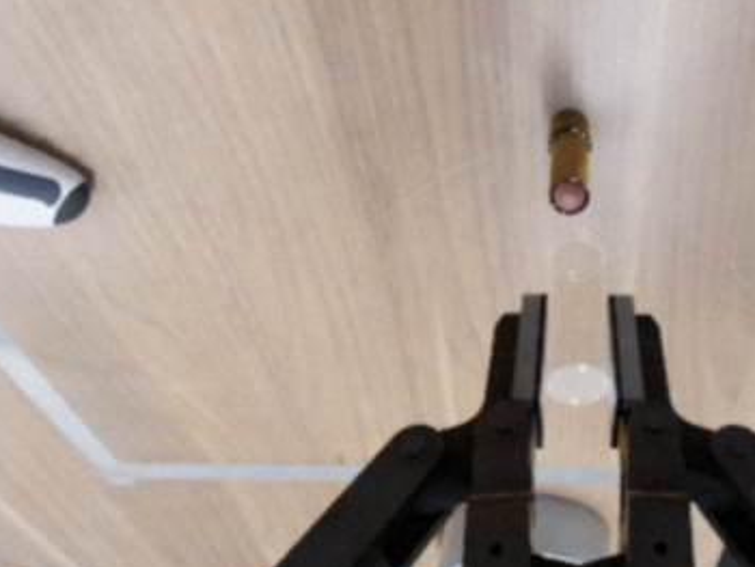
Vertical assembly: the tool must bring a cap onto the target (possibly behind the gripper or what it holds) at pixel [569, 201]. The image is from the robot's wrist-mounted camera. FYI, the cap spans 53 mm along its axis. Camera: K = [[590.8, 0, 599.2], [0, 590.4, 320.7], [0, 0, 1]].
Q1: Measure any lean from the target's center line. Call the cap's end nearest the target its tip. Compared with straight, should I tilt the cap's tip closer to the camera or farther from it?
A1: Farther from the camera.
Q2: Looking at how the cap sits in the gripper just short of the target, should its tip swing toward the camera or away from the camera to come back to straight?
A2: Its tip should swing 6° away from the camera.
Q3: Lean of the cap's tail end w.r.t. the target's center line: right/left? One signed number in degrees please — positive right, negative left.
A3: 0
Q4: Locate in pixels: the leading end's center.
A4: (576, 252)
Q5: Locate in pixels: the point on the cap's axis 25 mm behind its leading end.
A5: (577, 309)
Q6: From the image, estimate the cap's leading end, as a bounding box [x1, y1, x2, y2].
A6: [548, 230, 604, 272]
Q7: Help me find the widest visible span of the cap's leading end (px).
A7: 56
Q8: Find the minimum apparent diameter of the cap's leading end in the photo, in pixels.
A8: 42
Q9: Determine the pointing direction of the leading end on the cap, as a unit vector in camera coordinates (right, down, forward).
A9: [-0.03, -0.74, 0.67]
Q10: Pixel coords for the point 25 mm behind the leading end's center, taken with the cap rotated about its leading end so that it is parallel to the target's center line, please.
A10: (576, 303)
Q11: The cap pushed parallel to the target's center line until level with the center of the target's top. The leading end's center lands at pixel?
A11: (575, 201)
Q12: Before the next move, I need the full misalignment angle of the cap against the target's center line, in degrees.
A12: 6
